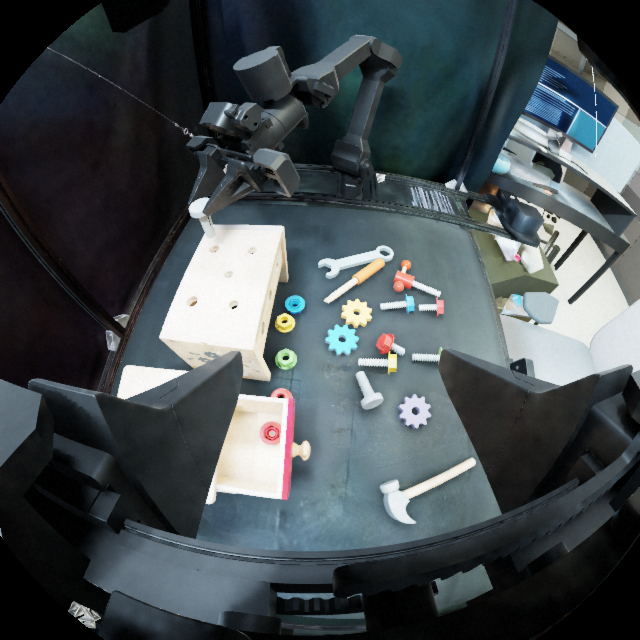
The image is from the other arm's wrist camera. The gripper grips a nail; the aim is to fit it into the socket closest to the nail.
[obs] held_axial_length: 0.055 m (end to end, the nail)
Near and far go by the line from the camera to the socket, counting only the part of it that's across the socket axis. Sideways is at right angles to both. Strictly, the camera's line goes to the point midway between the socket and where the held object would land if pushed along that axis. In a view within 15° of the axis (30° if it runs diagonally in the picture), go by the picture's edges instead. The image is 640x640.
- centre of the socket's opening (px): [214, 248]
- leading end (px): [211, 235]
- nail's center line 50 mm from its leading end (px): [201, 207]
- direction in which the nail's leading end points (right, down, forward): [-0.01, 0.50, 0.87]
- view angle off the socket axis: 50°
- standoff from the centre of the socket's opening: 25.7 mm
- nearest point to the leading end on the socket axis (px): [209, 236]
